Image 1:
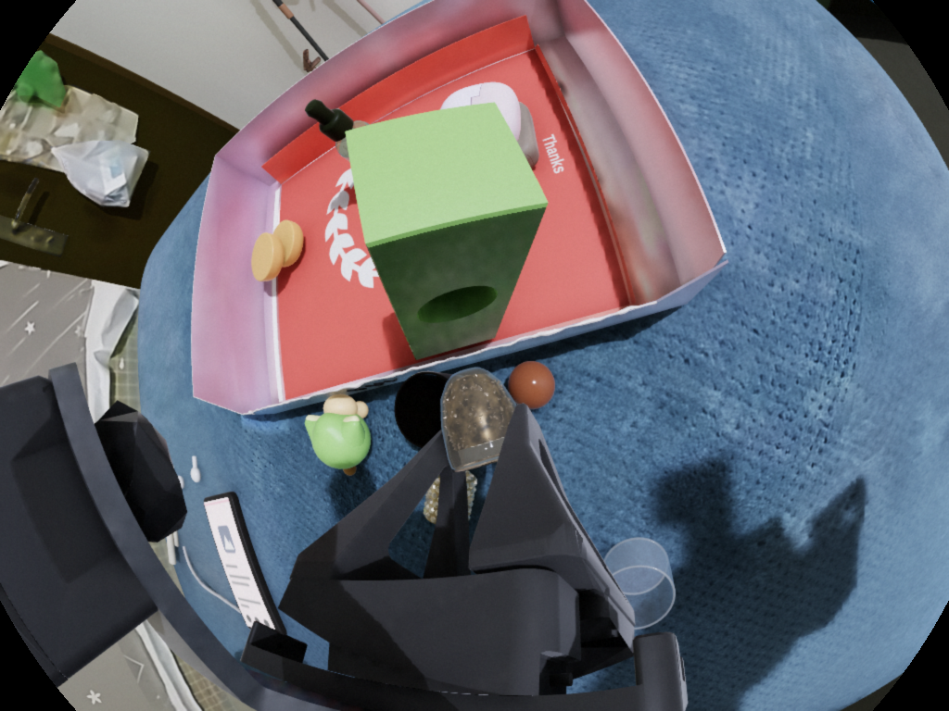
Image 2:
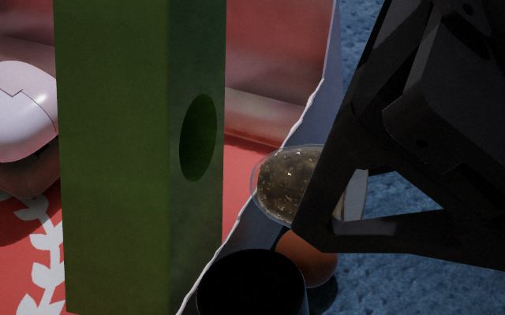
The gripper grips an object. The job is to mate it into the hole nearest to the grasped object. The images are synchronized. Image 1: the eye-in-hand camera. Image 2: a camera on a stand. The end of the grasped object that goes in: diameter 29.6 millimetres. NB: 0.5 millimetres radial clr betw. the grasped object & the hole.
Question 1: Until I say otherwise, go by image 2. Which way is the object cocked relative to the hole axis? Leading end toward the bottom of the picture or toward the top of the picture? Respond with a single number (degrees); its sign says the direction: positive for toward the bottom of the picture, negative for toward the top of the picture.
1.0
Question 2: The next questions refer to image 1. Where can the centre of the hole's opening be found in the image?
(457, 305)
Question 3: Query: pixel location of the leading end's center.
(465, 372)
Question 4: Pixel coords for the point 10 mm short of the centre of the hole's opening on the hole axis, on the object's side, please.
(465, 330)
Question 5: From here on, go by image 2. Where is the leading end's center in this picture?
(256, 180)
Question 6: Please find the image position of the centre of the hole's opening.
(198, 137)
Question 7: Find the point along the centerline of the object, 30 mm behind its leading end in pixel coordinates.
(342, 193)
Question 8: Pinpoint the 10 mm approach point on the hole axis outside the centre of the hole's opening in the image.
(225, 142)
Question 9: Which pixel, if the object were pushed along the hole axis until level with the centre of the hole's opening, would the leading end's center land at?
(194, 170)
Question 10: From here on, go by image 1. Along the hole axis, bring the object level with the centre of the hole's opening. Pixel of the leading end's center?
(448, 317)
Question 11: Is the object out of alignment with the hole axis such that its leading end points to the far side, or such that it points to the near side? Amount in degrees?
Far side, 1.1°
